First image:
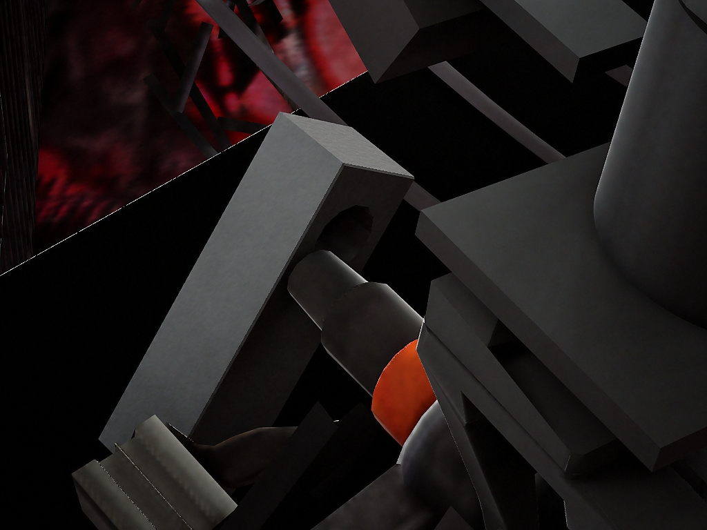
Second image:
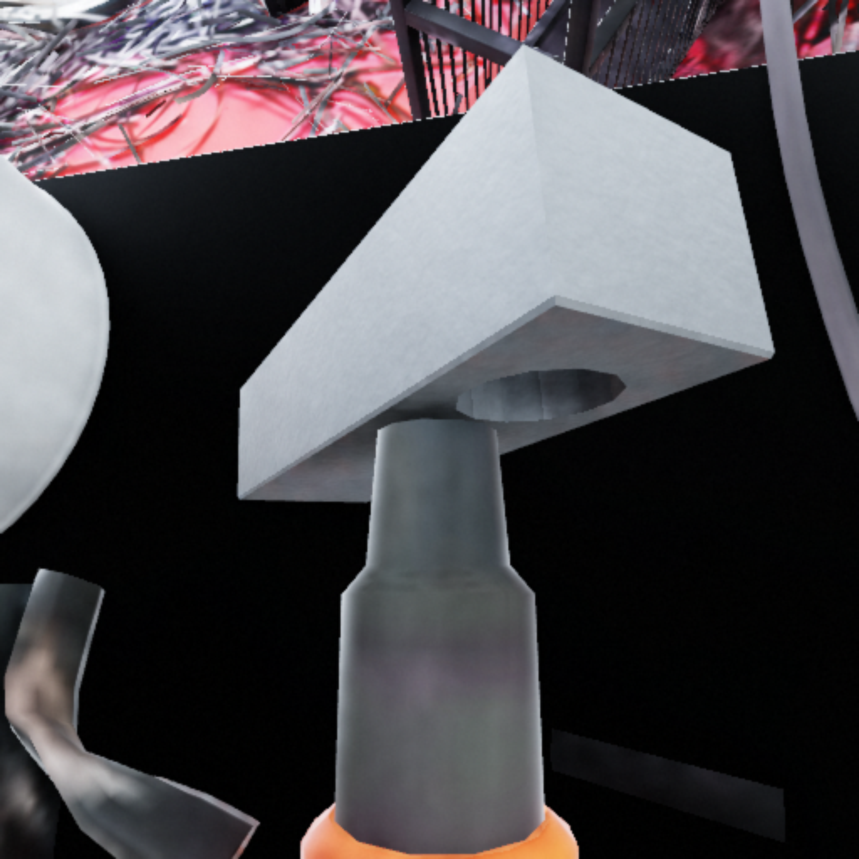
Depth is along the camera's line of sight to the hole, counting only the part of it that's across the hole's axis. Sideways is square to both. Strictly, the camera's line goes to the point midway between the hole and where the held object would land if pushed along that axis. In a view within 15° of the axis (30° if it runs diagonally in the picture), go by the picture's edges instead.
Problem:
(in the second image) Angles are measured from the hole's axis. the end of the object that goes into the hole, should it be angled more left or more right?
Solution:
left

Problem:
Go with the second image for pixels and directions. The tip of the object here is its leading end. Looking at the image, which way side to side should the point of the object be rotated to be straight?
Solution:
Left

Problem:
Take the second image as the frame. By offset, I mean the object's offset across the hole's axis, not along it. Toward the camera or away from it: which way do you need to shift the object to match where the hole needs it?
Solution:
Toward

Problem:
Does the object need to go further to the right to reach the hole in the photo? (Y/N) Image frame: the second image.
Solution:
Y

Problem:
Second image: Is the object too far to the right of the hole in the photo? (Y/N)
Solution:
N
